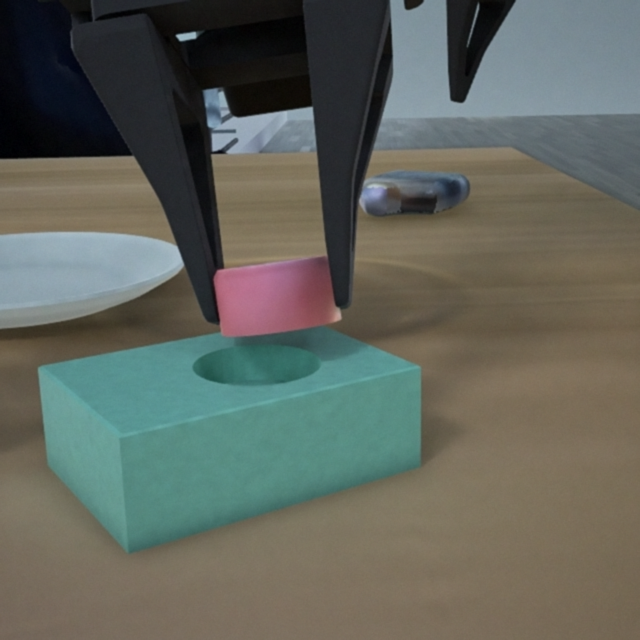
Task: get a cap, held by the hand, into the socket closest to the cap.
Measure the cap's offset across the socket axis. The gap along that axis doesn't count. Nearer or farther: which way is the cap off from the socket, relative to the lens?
Farther
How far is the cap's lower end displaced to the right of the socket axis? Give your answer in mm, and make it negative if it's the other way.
6.8
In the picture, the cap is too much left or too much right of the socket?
Too much right
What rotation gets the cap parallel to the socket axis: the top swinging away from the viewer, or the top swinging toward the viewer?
toward
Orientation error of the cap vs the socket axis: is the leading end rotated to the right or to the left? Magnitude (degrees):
6° right
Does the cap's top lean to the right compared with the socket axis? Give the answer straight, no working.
no
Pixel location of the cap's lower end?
(281, 326)
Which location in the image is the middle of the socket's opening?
(257, 363)
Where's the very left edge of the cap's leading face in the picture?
(220, 335)
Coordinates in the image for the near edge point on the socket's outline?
(257, 385)
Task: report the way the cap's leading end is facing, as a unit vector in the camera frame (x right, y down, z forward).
[0.14, 0.99, 0.08]
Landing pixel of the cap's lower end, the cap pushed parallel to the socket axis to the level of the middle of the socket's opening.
(282, 356)
